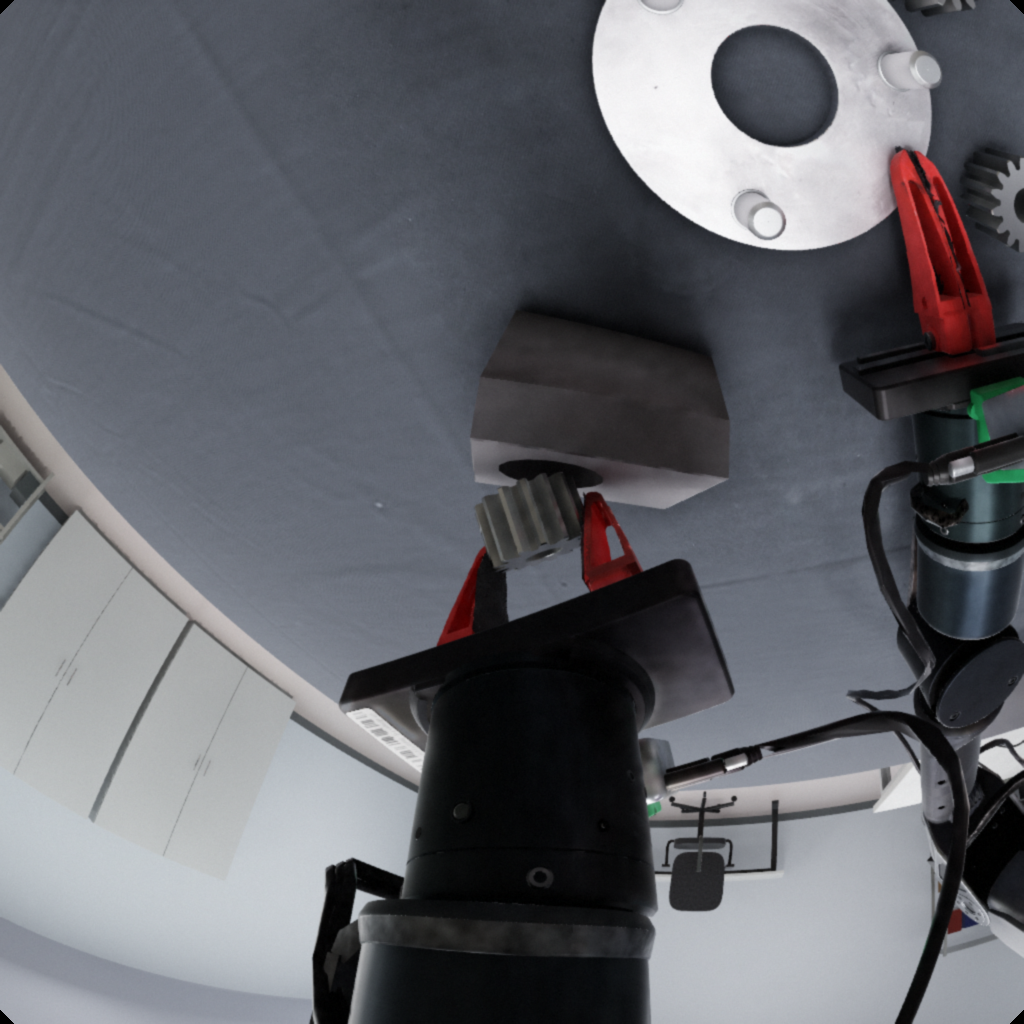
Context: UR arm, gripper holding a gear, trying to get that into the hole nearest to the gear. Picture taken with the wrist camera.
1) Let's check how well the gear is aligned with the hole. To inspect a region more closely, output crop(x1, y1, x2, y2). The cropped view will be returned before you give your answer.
crop(340, 390, 600, 650)
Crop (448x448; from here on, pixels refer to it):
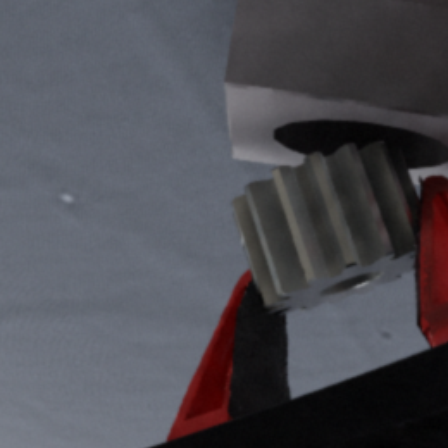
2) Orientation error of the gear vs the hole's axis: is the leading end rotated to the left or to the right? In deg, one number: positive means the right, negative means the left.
-25
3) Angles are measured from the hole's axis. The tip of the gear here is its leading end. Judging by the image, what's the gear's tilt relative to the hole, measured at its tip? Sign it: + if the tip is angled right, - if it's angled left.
-25°
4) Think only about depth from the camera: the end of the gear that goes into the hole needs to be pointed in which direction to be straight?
Toward the camera
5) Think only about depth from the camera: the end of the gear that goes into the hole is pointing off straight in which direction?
Away from the camera
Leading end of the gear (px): [316, 181]
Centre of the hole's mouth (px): [363, 146]
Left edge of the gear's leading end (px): [230, 207]
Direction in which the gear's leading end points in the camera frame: [-0.31, -0.91, 0.26]
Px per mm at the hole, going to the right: 4.2
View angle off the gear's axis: 73°
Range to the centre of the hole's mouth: 20.0 cm
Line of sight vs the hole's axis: 76°
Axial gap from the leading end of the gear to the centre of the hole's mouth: 9.4 mm
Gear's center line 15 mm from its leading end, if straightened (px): [308, 243]
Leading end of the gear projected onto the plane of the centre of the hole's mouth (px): [321, 142]
